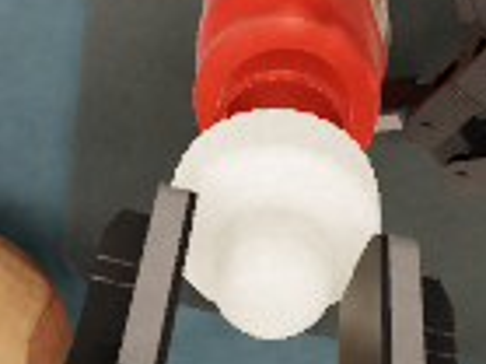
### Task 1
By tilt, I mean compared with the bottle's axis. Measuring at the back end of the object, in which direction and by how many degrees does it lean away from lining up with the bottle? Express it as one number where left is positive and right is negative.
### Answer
-3°
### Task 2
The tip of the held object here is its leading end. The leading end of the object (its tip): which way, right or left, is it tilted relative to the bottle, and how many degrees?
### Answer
Left, 3°
